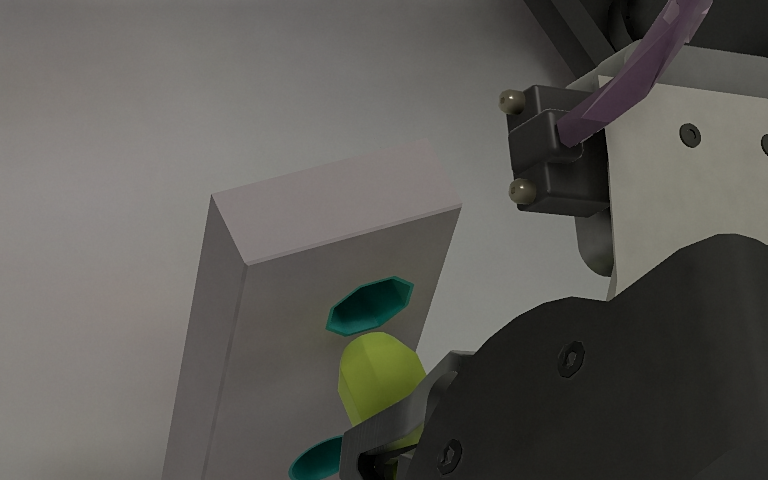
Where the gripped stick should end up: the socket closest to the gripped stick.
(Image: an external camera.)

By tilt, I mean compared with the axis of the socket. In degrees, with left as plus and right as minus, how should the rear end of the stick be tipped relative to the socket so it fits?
-3°

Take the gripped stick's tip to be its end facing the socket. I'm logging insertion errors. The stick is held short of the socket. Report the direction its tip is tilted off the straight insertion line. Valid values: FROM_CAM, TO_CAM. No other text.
FROM_CAM

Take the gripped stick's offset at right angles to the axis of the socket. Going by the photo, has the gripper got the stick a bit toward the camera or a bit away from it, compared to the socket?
A bit away from the camera, 10 mm.

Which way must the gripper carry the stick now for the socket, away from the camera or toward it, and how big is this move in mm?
Toward the camera, 10 mm.

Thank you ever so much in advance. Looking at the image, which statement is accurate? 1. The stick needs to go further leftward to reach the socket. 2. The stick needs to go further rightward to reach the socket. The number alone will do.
2
